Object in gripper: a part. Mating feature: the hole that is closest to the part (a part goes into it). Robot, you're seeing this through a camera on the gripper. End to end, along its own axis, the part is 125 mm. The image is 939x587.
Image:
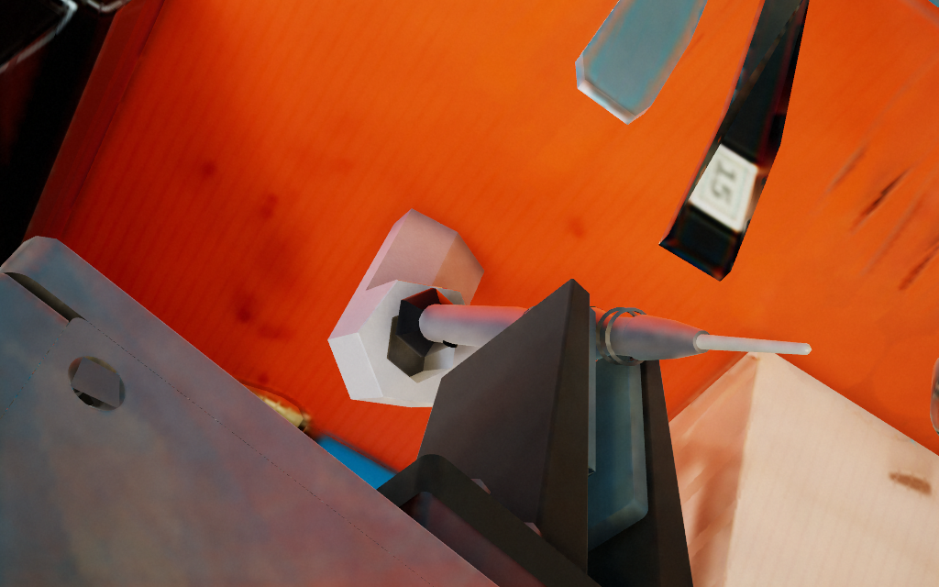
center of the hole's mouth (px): (422, 342)
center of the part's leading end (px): (424, 322)
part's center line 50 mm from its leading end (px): (527, 329)
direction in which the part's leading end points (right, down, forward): [-0.41, 0.00, 0.91]
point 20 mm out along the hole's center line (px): (454, 336)
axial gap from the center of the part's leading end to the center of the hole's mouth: 3 mm
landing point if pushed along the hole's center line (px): (420, 323)
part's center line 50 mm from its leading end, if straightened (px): (518, 300)
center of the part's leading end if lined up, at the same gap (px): (426, 342)
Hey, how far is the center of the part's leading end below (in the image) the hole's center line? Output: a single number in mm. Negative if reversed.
-4
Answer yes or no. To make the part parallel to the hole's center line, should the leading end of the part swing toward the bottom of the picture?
yes
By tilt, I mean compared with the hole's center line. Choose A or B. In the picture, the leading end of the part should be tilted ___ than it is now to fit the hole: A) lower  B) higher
A
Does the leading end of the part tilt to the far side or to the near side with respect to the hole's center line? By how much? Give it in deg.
near side, 1 degree
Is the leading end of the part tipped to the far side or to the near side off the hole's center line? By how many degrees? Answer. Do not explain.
near side, 1 degree
